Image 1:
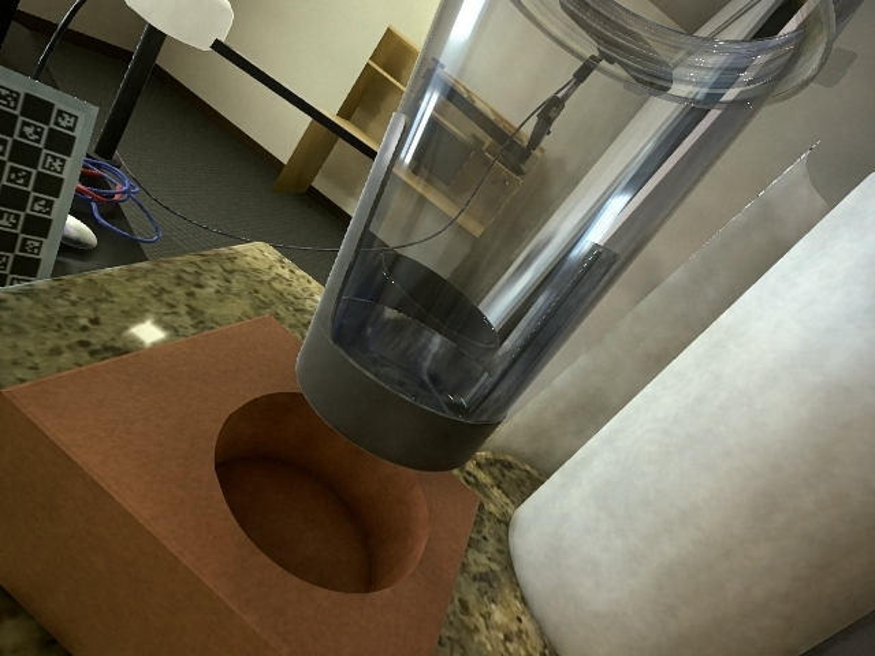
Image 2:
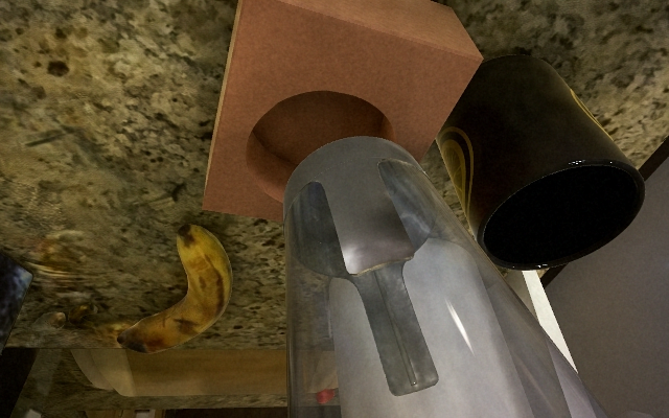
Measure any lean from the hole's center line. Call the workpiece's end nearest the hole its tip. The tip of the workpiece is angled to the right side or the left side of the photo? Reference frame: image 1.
It is angled to the right side.
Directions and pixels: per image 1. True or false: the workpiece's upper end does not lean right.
true
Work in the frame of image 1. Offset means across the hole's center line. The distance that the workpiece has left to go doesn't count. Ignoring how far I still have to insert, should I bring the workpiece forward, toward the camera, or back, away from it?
I should bring it forward.
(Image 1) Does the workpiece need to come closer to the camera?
Yes.
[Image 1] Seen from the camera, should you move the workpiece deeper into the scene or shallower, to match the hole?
Shallower
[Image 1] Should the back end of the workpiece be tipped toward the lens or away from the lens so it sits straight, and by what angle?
Toward the lens, 3°
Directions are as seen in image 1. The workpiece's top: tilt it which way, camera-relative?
Toward the camera.
